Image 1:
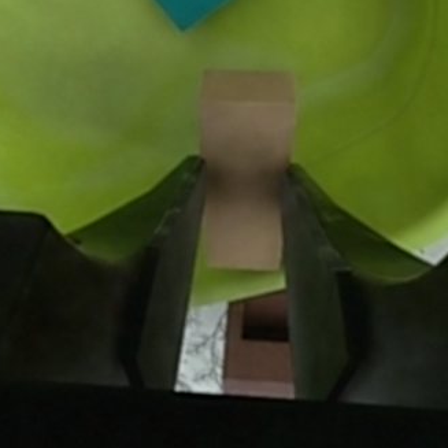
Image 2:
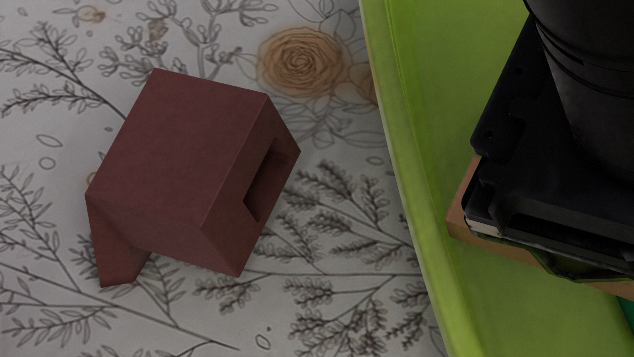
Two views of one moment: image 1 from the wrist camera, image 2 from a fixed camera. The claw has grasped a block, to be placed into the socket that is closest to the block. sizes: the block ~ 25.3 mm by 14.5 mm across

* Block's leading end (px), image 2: (460, 195)
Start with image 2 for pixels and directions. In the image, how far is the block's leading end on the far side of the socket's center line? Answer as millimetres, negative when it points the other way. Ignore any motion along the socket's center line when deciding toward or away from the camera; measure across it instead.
2.4
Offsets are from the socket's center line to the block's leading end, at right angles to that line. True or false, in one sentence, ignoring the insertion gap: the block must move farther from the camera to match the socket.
False, it must not move farther from the camera.
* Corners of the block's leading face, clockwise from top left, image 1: (208, 232), (278, 235), (279, 271), (205, 267)
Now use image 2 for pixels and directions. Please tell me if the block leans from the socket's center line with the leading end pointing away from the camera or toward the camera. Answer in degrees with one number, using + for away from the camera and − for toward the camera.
-5
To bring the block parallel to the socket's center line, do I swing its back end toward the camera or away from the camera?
Toward
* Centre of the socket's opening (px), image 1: (270, 322)
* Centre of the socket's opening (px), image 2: (266, 179)
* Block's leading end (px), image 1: (242, 251)
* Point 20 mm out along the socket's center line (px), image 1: (271, 304)
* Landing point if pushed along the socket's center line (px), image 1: (245, 326)
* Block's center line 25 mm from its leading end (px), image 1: (244, 206)
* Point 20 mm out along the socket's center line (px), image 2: (315, 192)
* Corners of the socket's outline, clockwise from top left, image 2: (275, 135), (289, 159), (257, 223), (242, 201)
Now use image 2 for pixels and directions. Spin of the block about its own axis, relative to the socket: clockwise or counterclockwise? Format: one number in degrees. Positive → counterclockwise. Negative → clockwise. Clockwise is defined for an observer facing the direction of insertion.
1
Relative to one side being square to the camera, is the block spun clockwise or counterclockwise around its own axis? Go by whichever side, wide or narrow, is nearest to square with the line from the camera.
Clockwise
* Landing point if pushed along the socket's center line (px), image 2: (277, 149)
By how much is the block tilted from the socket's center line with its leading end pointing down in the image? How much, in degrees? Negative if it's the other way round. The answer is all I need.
-4
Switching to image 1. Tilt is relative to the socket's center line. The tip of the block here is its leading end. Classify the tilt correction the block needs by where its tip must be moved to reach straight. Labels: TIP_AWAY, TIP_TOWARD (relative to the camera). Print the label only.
TIP_AWAY
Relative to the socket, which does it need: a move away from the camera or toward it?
away
